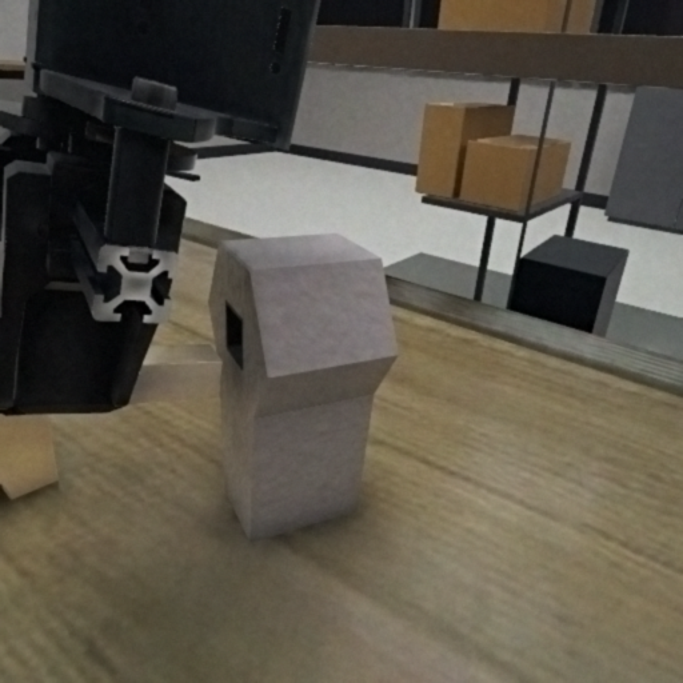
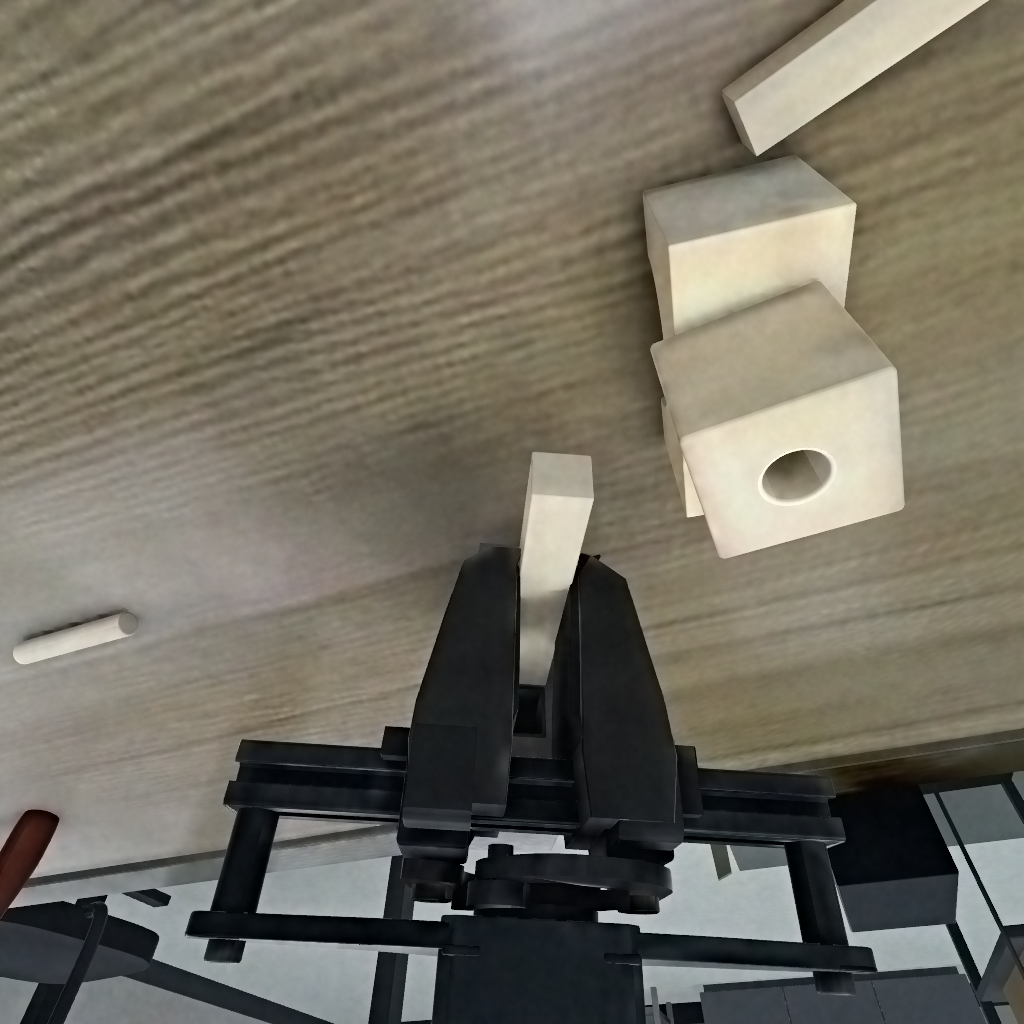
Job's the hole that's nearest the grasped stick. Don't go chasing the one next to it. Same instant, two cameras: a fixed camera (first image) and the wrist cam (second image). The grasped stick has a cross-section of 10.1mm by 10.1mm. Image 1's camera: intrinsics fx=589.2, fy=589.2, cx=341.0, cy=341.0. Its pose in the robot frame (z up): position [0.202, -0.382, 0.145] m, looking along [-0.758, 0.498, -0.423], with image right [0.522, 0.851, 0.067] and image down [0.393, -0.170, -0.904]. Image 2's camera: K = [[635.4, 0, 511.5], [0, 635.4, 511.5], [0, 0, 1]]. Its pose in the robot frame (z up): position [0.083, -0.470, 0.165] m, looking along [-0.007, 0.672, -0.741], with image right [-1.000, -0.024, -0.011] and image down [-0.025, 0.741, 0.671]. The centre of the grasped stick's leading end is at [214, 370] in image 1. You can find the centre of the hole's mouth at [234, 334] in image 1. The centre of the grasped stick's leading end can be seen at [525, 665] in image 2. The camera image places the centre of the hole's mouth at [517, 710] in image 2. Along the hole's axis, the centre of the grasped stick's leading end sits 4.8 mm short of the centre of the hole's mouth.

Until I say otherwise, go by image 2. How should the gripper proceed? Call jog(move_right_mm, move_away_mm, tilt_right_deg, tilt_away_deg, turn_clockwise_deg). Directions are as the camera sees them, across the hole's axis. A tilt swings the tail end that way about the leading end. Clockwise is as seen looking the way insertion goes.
jog(0.2, -9.7, 0, 8, -1)
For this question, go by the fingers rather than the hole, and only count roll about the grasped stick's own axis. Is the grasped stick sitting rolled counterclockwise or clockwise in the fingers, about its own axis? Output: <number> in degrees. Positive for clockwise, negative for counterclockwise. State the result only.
0
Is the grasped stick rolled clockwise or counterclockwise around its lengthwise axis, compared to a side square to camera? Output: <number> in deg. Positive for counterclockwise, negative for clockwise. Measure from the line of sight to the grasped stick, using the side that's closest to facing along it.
9
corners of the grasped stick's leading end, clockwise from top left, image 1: [210, 343], [223, 360], [218, 398], [205, 379]
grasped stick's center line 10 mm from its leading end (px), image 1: [173, 372]
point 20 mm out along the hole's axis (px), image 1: [149, 346]
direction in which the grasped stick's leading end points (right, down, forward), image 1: [0.86, -0.02, 0.51]
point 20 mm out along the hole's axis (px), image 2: [527, 662]
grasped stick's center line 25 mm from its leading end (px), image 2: [535, 612]
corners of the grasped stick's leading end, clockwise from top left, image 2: [506, 645], [545, 648], [545, 685], [504, 683]
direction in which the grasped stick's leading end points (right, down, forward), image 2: [-0.07, 0.64, 0.77]
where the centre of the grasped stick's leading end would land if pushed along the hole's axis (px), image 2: [523, 676]
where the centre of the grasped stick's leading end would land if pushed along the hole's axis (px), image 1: [232, 367]
